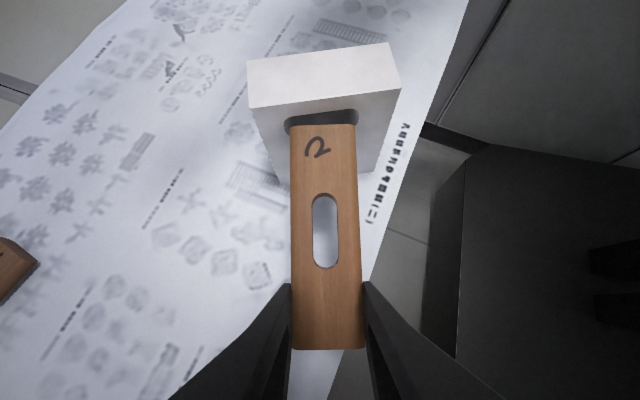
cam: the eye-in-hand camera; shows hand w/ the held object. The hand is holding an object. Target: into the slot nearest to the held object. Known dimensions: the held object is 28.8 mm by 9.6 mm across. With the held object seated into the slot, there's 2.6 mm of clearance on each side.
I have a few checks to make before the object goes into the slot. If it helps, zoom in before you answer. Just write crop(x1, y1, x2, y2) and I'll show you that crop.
crop(110, 20, 490, 400)
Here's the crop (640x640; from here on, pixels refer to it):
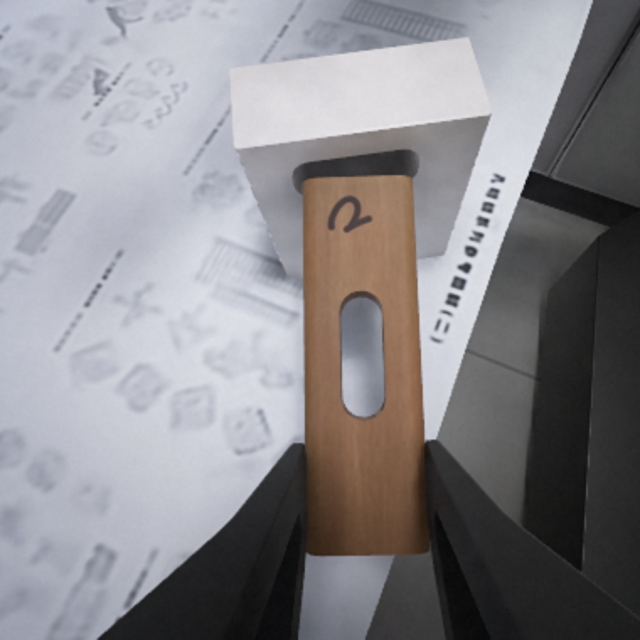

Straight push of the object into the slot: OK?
Not yet. Swing the object's tail end 8 degrees to the right and 12 degrees toward the viewer, pivoting on its leading end. Then guide it straight in.

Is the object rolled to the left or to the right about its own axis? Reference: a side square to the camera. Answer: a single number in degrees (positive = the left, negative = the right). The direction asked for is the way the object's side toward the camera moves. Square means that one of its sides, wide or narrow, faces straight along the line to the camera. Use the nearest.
0

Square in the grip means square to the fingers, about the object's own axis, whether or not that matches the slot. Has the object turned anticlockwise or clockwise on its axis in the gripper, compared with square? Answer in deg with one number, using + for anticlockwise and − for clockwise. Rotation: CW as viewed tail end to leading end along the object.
0
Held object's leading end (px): [357, 184]
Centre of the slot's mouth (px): [356, 174]
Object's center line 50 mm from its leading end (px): [362, 377]
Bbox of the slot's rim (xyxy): [292, 149, 419, 196]
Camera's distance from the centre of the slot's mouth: 12.8 cm
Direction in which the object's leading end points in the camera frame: [-0.03, -0.99, 0.15]
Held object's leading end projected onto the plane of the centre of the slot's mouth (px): [355, 173]
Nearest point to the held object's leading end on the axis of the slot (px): [358, 185]
